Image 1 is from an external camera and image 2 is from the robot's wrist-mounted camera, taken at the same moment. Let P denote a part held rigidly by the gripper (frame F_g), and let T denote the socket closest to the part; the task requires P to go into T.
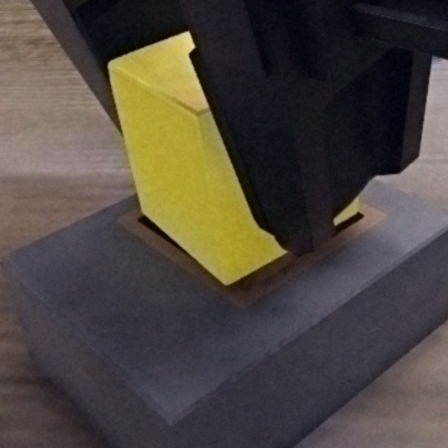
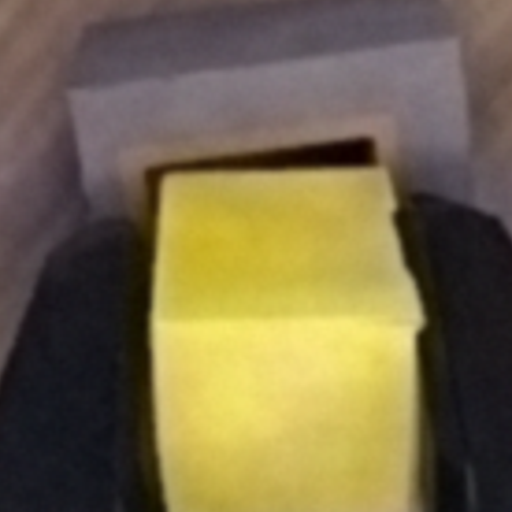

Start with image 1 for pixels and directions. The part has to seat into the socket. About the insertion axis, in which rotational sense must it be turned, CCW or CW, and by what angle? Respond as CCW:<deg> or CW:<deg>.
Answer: CCW:7
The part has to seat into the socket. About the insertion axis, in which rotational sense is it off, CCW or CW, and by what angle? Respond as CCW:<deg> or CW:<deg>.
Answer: CW:7
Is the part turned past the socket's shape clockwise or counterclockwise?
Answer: clockwise
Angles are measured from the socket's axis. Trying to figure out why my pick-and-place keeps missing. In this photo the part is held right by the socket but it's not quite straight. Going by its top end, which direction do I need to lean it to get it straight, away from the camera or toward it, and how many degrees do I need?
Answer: Away from the camera, 2°
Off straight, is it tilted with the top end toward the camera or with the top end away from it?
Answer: Top toward
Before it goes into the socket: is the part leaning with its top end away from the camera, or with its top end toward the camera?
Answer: toward
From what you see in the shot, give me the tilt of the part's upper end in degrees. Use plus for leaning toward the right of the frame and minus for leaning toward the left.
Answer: -4°
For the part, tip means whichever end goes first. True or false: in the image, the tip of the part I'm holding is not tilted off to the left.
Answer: True
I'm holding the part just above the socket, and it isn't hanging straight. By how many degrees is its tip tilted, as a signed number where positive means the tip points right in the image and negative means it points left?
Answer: 4°
